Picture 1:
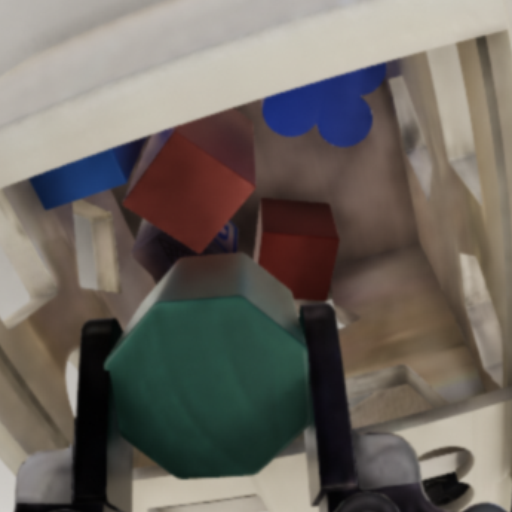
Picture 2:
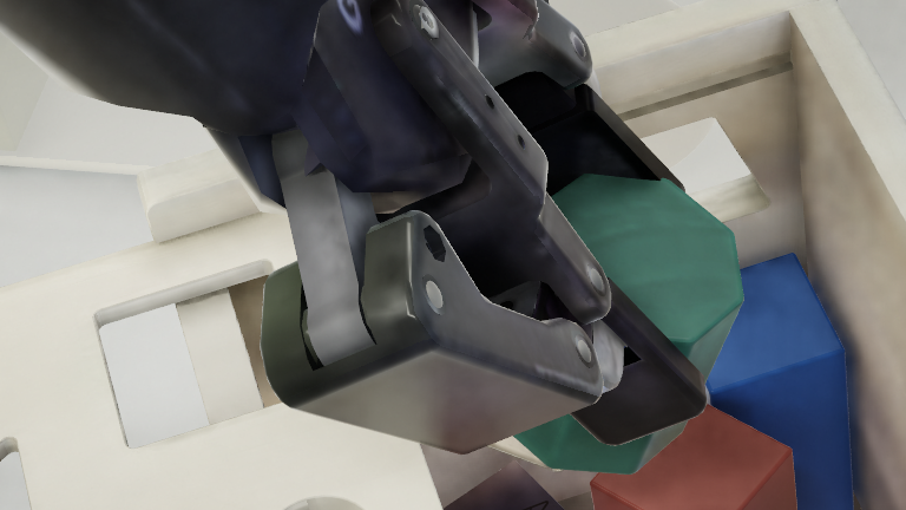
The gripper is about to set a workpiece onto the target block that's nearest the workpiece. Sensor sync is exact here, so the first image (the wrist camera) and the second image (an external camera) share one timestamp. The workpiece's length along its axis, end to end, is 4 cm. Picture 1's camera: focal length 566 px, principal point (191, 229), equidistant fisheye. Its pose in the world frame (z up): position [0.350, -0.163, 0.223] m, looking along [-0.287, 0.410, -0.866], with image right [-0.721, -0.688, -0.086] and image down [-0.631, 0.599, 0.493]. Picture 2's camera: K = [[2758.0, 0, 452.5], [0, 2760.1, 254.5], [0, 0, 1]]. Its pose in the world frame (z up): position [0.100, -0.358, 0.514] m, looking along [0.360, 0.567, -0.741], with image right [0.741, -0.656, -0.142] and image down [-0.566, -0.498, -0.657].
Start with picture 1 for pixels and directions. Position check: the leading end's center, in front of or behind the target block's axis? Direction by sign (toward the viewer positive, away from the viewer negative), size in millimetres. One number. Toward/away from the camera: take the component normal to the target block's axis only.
-15.8
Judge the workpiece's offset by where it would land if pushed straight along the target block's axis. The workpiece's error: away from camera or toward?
Away from the camera.
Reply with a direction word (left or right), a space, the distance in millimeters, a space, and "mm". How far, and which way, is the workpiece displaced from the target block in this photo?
right 13.1 mm
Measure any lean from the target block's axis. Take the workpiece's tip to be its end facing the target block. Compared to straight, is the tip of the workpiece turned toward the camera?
No
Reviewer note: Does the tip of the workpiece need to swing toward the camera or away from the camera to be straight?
The tip needs to swing 20° toward the camera.
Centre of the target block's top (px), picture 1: (187, 196)
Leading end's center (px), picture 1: (218, 327)
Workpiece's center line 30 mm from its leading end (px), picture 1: (211, 375)
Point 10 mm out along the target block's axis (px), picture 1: (184, 212)
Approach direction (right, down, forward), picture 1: [0.09, -0.49, 0.87]
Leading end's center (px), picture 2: (581, 389)
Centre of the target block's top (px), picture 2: (690, 464)
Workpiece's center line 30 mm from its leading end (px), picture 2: (623, 288)
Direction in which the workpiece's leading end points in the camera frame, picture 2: [-0.21, 0.64, 0.74]
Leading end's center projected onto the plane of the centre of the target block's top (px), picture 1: (224, 247)
